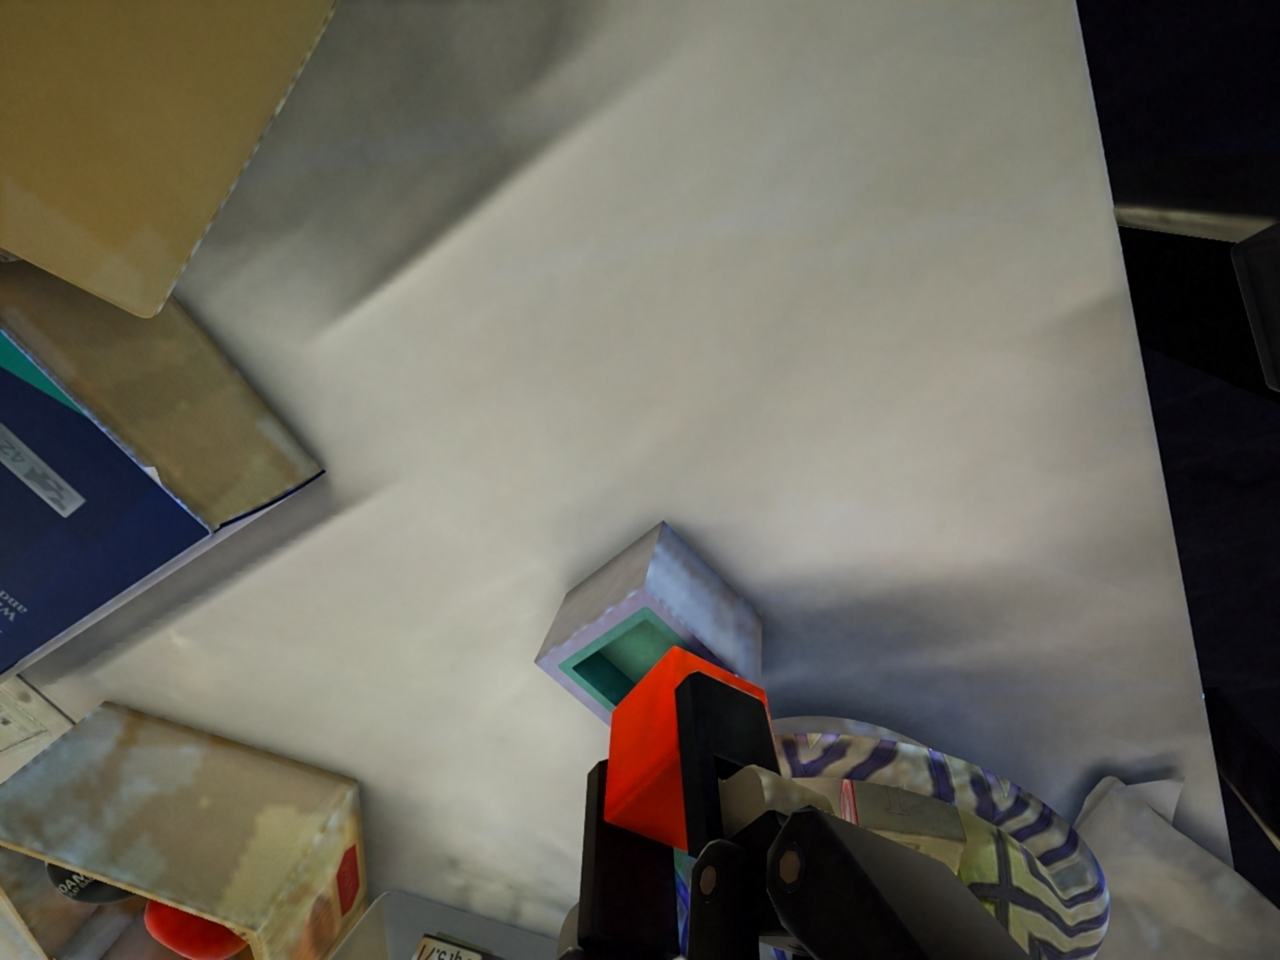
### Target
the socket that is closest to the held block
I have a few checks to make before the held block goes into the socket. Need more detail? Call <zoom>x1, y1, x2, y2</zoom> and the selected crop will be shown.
<zoom>500, 460, 890, 850</zoom>
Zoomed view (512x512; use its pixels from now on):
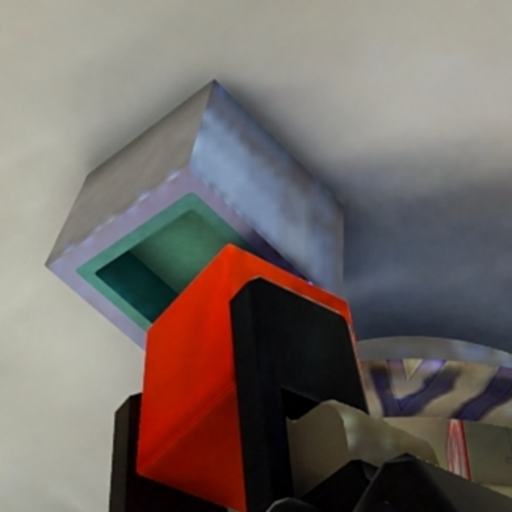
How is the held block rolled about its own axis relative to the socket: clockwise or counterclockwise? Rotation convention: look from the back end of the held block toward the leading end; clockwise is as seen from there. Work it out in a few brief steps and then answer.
Across its leading end, its midline runs from [185, 287] to [303, 341]
Matched to the socket, that would run from [194, 278] to [293, 349]
So it's rolled about 12° counterclockwise
So: counterclockwise
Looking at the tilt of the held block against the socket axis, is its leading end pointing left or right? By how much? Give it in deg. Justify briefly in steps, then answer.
Leading end at [245, 315]
10 mm back along its center line: [248, 358]
If it were straight, that would be at [239, 355]
The difference has a component of 9.6 px right
At about 5.29 px/mm, that's 9.6 / 5.29 = 1.8 mm
Its back end leans asin(1.8 / 10) = 10° that way, so its leading end points left
So: left, 10°
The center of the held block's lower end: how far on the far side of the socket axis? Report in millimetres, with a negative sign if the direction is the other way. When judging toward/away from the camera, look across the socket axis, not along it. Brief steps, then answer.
Leading end at [245, 315], socket at [190, 286]
Gap along the axis ≈ 6.3 mm
Pushed straight in, it lands at [249, 291]
Its miss has a component of 7.8 px to the near side
Scale that way ≈ 3.42 px/mm
Offset = 7.8 / 3.42 = 2.3 mm
So: -2.3
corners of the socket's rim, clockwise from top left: [93, 273], [191, 207], [292, 300], [189, 356]
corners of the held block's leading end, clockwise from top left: [228, 240], [348, 300], [260, 380], [145, 329]
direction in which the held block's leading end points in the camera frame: [0.01, -0.49, 0.87]
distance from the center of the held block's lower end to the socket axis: 12.5 mm
